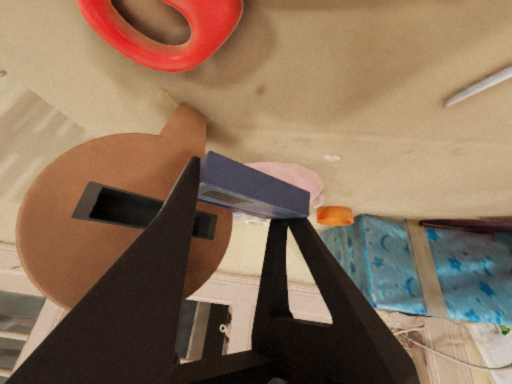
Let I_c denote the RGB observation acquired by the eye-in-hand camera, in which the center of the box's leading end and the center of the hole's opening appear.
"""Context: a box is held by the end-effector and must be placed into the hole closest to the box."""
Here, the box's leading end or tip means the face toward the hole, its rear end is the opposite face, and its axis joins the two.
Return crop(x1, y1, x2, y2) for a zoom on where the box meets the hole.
crop(80, 30, 380, 330)
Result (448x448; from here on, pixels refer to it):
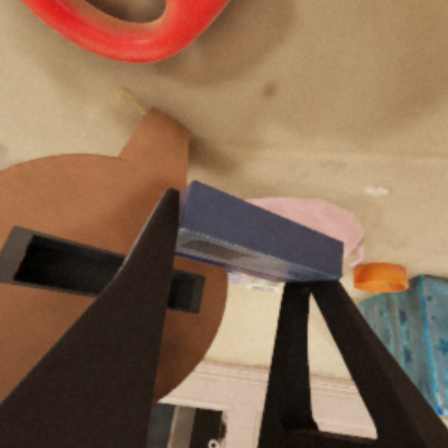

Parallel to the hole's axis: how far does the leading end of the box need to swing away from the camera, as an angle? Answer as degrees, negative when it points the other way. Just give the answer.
-12

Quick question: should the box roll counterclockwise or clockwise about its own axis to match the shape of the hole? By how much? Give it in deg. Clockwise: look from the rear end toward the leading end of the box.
Counterclockwise, 1°

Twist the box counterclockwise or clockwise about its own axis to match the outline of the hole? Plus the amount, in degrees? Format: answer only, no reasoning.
Counterclockwise, 1°

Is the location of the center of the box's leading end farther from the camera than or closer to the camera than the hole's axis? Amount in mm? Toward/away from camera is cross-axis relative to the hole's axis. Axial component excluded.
Farther, 30.8 mm

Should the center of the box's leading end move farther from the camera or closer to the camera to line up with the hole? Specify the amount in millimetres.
Closer, 30.8 mm

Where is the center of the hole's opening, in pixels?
(124, 278)

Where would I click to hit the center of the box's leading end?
(223, 252)

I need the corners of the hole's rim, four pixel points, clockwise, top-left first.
(32, 234), (196, 276), (189, 309), (11, 280)

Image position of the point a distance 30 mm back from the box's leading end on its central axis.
(265, 237)

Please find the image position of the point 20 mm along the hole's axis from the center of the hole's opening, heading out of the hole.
(145, 272)

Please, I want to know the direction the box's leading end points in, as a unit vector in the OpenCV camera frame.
[-0.53, 0.18, 0.83]

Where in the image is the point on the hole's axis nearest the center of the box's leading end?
(143, 273)

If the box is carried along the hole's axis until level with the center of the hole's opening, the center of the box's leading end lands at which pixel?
(198, 259)

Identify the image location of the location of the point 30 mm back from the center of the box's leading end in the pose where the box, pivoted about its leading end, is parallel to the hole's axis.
(281, 237)
